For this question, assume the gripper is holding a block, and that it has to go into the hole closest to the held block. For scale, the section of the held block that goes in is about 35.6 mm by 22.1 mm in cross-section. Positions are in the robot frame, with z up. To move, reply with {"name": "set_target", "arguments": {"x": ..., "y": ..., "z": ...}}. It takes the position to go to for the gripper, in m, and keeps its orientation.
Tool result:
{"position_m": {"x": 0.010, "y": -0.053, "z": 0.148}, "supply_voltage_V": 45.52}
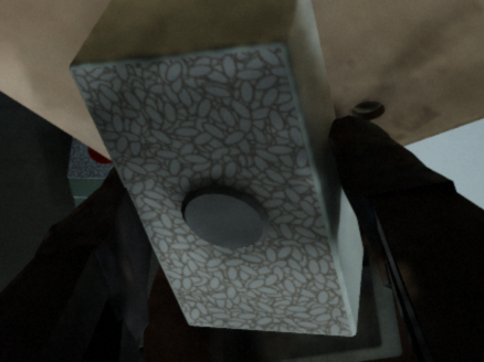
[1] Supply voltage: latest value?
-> 45.52 V
